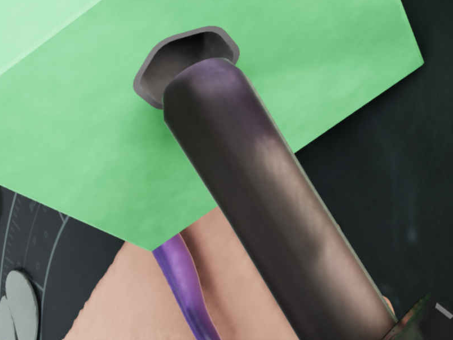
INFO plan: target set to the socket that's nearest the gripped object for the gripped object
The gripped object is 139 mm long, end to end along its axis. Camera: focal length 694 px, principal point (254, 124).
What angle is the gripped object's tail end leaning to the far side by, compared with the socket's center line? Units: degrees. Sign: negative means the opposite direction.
+9

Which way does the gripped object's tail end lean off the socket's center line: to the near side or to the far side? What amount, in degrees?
far side, 9°

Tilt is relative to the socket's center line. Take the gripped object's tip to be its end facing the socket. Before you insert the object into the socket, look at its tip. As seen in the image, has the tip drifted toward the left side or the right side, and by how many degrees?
The left side, 2 degrees

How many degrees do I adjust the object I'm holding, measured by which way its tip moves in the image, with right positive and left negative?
2°

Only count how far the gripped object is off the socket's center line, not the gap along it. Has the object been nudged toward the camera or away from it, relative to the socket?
Toward it
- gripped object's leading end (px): (194, 78)
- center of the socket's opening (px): (187, 69)
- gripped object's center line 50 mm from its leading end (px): (326, 293)
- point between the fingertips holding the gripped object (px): (390, 335)
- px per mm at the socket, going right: 4.8
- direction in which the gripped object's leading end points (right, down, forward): [-0.50, -0.78, 0.38]
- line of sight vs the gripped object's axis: 62°
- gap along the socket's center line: 4.7 mm
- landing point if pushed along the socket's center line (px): (185, 62)
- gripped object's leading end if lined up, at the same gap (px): (196, 85)
